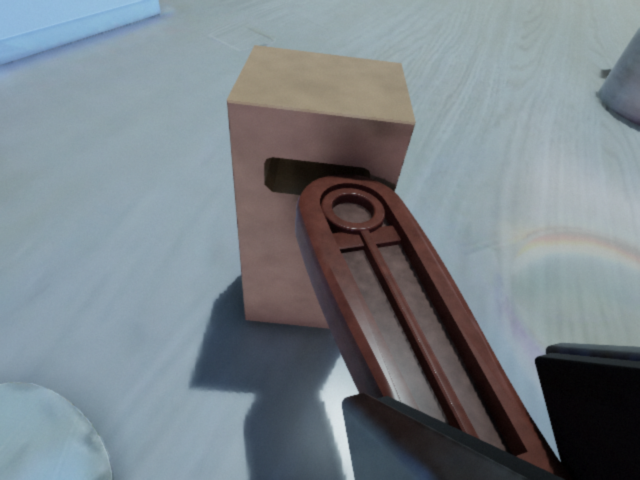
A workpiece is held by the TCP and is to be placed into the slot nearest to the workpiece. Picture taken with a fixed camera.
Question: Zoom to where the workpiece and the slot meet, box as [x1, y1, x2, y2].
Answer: [120, 90, 480, 450]
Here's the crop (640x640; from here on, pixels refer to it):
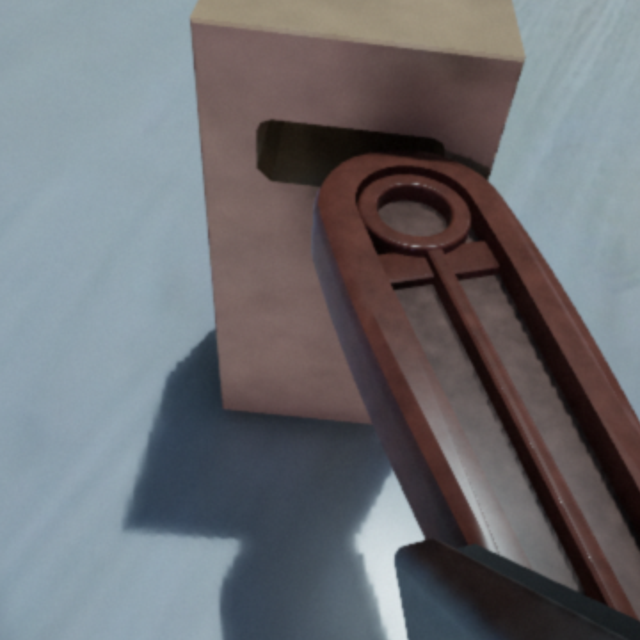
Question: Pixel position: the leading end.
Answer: x=380, y=171
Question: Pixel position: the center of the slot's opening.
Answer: x=349, y=160
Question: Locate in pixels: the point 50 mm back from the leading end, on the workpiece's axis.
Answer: x=521, y=456
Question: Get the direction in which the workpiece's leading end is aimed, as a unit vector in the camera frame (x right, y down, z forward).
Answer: [-0.28, -0.71, 0.65]
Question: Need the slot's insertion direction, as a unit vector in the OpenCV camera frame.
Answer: [0.06, -0.71, 0.70]
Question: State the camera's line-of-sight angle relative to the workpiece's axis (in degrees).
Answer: 43°
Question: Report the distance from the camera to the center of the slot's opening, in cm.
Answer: 10.7 cm
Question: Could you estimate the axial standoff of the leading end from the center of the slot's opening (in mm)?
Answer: 2 mm
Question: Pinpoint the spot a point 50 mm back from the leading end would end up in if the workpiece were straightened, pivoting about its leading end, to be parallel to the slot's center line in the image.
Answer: x=364, y=466
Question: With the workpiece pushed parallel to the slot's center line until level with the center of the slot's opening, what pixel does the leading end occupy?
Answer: x=380, y=165
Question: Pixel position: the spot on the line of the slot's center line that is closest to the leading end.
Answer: x=348, y=166
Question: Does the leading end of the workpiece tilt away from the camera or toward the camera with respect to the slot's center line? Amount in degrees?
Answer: Toward, 1°
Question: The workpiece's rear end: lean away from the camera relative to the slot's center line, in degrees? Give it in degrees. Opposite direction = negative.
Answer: 1
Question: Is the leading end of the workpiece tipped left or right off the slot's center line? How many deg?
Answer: Left, 20°
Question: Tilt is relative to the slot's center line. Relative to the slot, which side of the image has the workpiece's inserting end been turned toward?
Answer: Left
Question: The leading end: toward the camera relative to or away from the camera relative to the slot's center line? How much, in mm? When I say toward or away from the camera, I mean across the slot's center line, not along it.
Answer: 0 mm
